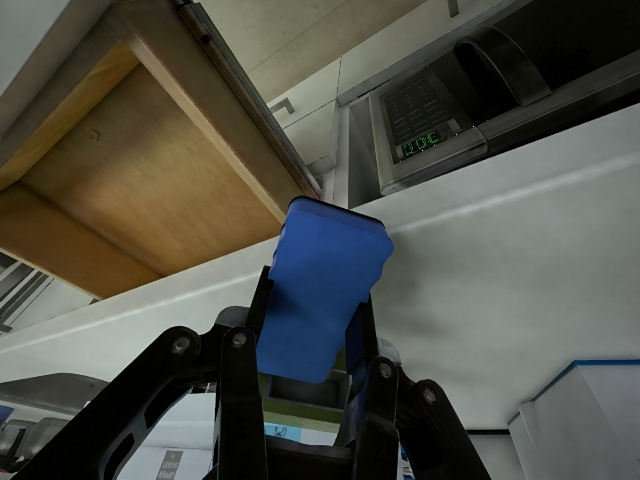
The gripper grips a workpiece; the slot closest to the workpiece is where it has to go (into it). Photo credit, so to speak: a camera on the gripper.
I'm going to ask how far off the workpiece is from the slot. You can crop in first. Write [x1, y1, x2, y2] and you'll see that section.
[150, 140, 420, 410]
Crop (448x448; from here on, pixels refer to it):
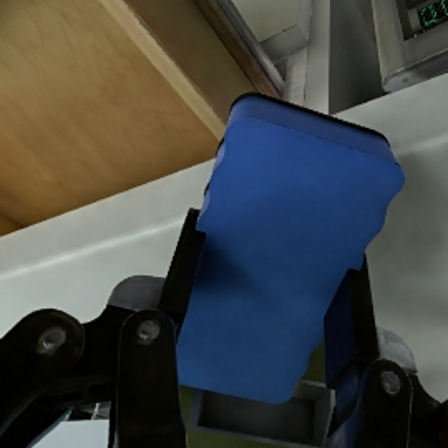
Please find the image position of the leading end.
(223, 369)
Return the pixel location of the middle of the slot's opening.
(267, 406)
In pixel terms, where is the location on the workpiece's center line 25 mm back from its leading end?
(241, 324)
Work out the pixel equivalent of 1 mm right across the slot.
2.4
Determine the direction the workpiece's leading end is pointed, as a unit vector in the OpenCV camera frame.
[-0.32, 0.85, 0.42]
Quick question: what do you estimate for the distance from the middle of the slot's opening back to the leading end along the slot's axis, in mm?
7.7
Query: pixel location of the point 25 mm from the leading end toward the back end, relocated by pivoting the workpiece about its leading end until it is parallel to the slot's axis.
(237, 346)
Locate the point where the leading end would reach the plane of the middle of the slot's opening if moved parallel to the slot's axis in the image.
(219, 375)
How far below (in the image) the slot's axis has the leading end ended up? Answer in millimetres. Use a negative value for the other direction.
-9.7
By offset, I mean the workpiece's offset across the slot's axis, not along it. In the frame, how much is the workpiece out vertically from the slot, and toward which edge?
9.7 mm, toward the top edge
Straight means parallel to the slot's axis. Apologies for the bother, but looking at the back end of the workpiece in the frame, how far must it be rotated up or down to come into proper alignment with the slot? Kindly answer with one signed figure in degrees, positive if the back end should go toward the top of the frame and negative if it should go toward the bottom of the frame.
-20.3°
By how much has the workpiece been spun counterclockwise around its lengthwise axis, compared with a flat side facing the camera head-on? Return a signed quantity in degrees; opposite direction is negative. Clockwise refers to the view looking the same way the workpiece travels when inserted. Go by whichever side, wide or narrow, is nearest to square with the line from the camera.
12.7
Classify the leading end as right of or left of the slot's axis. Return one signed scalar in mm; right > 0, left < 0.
-20.3
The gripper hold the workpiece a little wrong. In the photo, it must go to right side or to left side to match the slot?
Right side
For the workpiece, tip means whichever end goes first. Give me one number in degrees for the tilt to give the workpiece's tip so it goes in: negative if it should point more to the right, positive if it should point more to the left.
-2.9°
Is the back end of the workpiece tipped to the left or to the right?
right
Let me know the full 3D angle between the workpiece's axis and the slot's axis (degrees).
20.5
